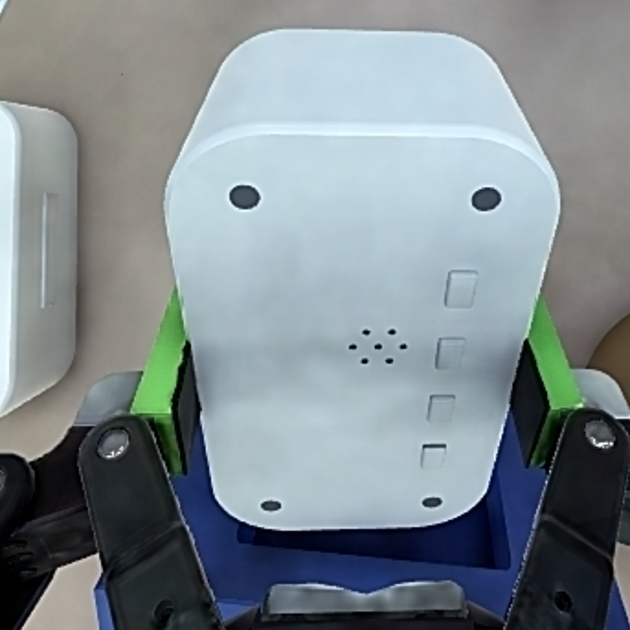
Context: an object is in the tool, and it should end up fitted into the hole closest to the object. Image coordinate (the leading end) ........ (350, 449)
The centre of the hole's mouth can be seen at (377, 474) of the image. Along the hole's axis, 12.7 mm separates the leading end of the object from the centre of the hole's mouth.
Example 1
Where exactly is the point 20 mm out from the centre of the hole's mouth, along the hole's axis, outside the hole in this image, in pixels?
(379, 426)

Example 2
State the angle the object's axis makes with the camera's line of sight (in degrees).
29°

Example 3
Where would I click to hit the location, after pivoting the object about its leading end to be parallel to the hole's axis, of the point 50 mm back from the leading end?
(355, 318)

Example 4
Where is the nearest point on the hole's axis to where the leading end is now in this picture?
(378, 444)

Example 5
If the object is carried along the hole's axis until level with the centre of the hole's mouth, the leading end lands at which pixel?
(349, 479)

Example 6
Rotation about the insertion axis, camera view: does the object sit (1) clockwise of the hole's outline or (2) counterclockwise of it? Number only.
2

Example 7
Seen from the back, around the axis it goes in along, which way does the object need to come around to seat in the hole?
Clockwise

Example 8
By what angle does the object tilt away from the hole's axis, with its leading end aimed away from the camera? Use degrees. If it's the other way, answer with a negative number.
12

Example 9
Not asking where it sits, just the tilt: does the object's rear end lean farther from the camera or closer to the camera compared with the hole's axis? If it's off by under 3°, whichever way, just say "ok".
Closer

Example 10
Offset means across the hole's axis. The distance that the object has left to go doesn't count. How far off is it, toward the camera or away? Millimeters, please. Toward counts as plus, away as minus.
+2 mm

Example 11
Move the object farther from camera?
Yes

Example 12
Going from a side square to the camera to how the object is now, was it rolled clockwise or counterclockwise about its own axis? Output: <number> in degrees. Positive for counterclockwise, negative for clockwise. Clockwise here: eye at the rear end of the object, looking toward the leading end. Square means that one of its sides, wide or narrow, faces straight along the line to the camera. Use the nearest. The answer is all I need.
3
